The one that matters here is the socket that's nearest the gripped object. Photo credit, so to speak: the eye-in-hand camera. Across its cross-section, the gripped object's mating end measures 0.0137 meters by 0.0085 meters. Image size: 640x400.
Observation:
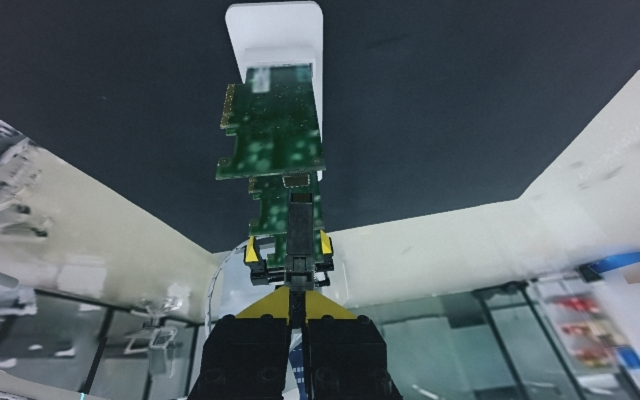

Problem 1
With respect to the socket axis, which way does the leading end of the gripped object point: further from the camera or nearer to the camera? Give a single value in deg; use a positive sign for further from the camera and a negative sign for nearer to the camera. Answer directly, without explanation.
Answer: -0.4

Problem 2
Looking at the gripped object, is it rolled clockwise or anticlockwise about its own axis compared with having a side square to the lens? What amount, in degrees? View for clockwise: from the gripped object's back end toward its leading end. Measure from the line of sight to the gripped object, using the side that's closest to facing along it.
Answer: Anticlockwise, 2.0°

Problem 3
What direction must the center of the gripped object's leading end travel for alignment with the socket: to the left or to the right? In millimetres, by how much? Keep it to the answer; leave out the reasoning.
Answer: Left, 2.7 mm

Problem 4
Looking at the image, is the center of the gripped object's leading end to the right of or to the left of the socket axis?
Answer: Right

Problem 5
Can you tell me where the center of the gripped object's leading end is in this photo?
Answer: [301, 191]

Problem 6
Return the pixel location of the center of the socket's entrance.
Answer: [296, 181]

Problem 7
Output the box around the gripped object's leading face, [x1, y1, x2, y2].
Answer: [289, 187, 313, 196]

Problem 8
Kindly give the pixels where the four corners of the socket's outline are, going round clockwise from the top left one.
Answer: [283, 176], [307, 174], [308, 185], [285, 187]

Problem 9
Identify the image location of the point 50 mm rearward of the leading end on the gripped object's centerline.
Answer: [299, 279]

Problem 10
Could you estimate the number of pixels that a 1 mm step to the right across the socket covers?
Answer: 1.7

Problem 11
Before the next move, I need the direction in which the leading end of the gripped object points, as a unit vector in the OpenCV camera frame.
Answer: [-0.02, -0.83, 0.56]

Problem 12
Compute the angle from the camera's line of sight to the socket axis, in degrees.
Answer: 51.1°

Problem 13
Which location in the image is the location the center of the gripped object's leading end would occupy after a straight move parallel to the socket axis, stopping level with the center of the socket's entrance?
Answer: [301, 181]

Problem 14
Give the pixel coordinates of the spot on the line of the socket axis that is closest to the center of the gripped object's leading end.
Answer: [297, 191]

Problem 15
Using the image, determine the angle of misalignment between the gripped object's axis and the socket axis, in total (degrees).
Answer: 5.0°
